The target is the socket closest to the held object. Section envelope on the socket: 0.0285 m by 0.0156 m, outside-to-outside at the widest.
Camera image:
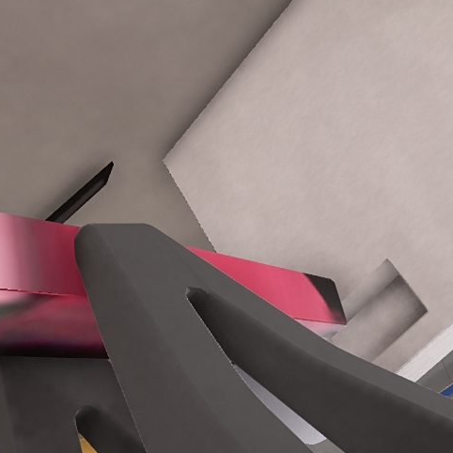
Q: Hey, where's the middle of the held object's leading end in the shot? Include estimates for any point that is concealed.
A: [301, 322]
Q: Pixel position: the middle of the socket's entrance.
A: [363, 324]
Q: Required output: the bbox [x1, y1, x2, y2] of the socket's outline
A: [305, 257, 428, 391]
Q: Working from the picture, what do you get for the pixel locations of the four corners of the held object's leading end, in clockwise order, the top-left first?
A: [256, 319], [337, 279], [351, 325], [267, 363]
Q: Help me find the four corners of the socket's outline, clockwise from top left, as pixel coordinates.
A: [305, 337], [387, 257], [428, 310], [339, 391]
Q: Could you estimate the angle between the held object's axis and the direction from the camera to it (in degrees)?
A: 35°
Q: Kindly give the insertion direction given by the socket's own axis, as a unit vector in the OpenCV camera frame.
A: [0.59, 0.18, 0.79]
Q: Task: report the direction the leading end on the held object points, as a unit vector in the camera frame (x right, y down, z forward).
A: [0.58, 0.18, 0.79]
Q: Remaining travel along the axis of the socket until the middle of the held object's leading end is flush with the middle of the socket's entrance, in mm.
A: 18 mm
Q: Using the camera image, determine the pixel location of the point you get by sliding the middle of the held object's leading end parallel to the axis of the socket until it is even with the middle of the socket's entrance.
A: [347, 326]
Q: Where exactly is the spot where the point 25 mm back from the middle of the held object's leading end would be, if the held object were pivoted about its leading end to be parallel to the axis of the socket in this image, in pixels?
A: [220, 315]
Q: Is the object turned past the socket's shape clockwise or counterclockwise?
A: clockwise
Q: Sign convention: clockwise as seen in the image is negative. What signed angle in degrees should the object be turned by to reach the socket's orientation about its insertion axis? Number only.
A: 18
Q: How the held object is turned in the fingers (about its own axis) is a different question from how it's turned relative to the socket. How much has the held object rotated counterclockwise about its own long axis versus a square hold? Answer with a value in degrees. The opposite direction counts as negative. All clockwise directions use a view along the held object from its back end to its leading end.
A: -19
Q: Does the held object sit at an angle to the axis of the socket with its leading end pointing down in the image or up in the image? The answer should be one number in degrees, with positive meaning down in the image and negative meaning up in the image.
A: 0
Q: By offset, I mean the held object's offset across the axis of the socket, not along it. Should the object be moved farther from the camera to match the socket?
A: No
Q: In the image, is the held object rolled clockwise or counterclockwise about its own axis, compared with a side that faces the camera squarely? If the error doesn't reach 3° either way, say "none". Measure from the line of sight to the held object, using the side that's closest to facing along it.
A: counterclockwise
